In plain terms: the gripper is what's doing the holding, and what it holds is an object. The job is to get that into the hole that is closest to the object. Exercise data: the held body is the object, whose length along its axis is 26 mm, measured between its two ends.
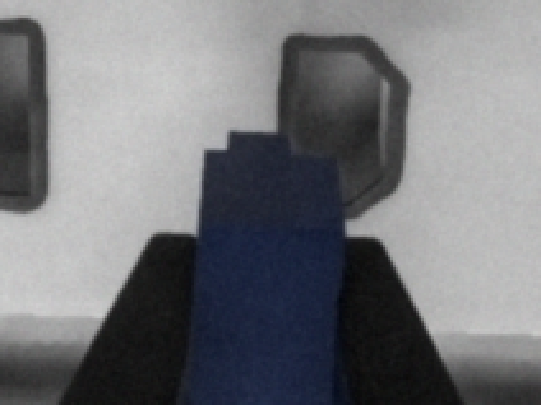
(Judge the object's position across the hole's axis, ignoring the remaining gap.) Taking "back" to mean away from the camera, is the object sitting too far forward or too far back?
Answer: too far back

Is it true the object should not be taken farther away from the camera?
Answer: Yes

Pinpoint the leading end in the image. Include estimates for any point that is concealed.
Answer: (264, 207)

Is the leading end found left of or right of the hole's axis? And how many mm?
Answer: 8.1 mm left

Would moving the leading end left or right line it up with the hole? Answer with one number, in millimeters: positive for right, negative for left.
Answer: +8.1

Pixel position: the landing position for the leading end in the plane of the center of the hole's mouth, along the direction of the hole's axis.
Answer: (265, 148)

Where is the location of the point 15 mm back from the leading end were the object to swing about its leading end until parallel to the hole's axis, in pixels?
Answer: (263, 286)

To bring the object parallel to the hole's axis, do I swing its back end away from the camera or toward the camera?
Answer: away

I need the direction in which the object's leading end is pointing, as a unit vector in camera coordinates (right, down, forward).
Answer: [0.01, -0.32, 0.95]

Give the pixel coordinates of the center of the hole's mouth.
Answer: (340, 131)

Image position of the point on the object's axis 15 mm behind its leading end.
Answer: (264, 275)
